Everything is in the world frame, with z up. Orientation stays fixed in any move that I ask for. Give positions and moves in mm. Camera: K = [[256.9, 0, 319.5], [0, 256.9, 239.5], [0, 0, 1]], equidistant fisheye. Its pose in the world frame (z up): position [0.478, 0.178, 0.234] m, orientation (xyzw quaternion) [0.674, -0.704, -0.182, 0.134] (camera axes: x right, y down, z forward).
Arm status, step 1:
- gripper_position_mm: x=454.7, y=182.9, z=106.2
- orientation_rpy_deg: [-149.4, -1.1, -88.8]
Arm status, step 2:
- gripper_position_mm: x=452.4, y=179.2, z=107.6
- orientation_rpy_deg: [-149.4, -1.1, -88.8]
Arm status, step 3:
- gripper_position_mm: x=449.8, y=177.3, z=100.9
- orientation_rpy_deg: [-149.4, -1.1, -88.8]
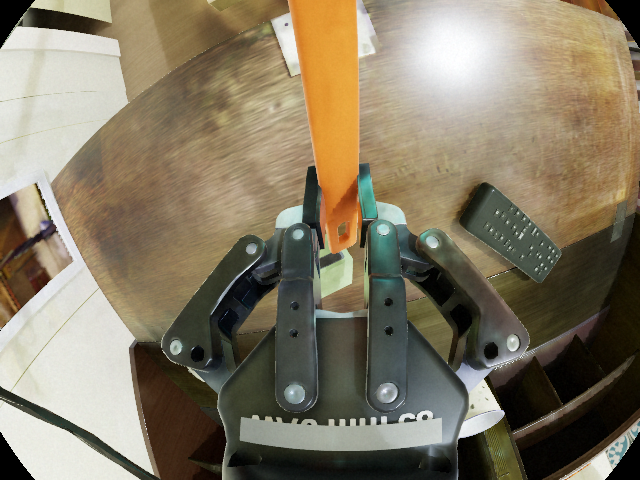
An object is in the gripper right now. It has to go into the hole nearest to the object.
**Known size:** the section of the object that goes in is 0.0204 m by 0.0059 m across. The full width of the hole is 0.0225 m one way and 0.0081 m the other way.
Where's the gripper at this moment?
x=449.8, y=177.3, z=100.9
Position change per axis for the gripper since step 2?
x=-2.6, y=-1.9, z=-6.7
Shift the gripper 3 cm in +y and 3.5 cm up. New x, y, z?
x=449.8, y=207.3, z=135.9
